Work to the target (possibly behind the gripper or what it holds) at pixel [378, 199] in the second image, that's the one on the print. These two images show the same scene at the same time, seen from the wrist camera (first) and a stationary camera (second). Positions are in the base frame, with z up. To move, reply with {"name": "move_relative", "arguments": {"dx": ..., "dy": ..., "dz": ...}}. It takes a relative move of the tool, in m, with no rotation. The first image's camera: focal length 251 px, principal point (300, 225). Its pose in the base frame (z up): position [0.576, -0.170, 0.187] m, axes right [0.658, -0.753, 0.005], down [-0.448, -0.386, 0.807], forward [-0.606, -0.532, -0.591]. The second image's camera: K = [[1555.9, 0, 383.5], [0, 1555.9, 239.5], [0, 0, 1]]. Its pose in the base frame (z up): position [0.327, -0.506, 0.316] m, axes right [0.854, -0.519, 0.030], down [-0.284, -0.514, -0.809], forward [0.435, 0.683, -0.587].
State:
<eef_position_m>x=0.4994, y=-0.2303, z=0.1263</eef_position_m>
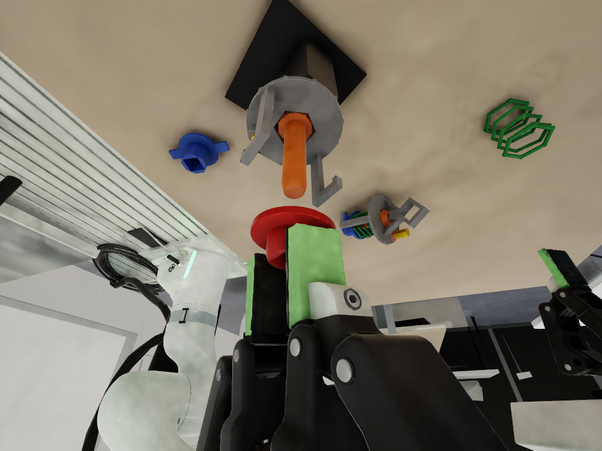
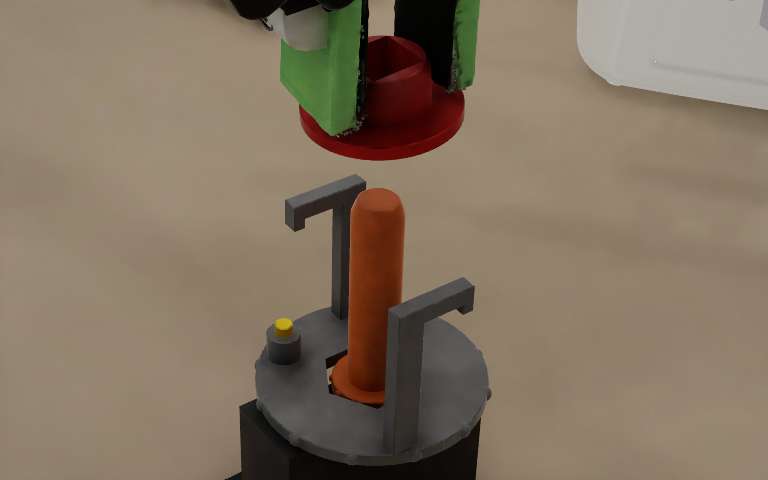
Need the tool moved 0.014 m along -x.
{"name": "move_relative", "arguments": {"dx": -0.0140, "dy": 0.0000, "dz": 0.0000}}
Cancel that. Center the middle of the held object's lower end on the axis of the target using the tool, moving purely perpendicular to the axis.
{"name": "move_relative", "arguments": {"dx": 0.0000, "dy": 0.0004, "dz": 0.0000}}
